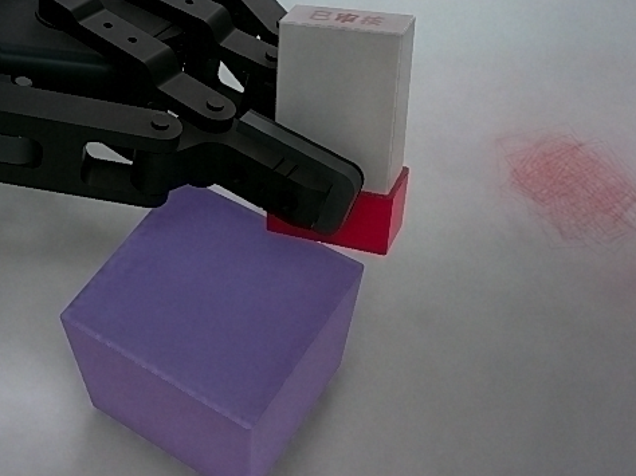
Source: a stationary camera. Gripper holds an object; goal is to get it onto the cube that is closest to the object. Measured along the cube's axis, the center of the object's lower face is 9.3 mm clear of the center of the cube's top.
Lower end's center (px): (333, 227)
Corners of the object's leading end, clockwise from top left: (286, 201), (402, 224), (385, 256), (265, 230)
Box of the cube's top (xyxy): [56, 173, 366, 431]
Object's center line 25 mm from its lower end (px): (338, 154)
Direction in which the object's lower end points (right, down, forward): [0.09, 0.73, 0.68]
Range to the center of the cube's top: 24.5 cm
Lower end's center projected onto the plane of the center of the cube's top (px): (330, 245)

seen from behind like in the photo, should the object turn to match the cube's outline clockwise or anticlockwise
clockwise

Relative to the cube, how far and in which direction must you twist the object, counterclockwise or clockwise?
Twist it 9° clockwise.

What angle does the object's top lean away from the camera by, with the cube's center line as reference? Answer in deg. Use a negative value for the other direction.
18

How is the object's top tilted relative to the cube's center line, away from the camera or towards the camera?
Away

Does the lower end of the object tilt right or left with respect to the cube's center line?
Right

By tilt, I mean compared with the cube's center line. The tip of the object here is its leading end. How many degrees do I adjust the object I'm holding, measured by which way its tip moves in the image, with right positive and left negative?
-3°

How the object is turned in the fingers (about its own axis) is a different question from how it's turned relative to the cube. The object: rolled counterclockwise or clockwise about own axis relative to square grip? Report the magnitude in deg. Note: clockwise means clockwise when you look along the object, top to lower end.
6 deg counterclockwise

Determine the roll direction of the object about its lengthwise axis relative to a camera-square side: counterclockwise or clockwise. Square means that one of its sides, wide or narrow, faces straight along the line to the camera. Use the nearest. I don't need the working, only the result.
Clockwise

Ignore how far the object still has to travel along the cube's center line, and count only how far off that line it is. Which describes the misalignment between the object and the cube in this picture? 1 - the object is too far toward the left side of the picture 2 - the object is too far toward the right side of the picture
2

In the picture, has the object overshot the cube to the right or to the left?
It has overshot to the right.

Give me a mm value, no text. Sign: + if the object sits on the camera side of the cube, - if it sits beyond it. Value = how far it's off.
-19

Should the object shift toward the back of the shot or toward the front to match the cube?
Toward the front
